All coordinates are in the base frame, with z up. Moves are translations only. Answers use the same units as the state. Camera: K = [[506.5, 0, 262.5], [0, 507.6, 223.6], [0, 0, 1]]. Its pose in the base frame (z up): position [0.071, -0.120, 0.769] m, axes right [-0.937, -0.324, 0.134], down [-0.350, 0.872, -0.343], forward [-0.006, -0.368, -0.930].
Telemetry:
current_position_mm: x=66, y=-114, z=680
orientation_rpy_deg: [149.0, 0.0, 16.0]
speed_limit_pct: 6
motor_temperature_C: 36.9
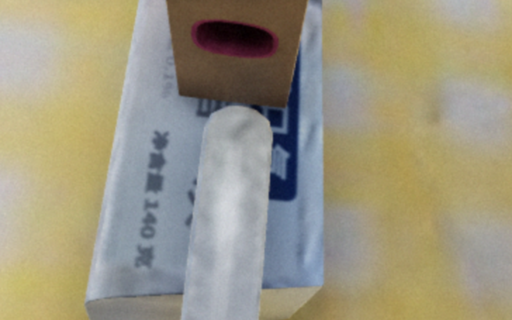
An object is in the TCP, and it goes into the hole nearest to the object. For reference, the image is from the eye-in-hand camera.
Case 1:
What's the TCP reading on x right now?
66
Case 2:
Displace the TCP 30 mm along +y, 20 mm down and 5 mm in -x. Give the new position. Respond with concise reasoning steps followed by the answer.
Now at x=66, y=-114, z=680
Move by x=-5, y=30, z=-20
x: 66 - 5 = 61
y: -114 + 30 = -84
z: 680 - 20 = 660
=> x=61, y=-84, z=660
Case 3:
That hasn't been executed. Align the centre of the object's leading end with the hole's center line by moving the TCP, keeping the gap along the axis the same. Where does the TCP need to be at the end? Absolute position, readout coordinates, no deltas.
x=69, y=-113, z=686
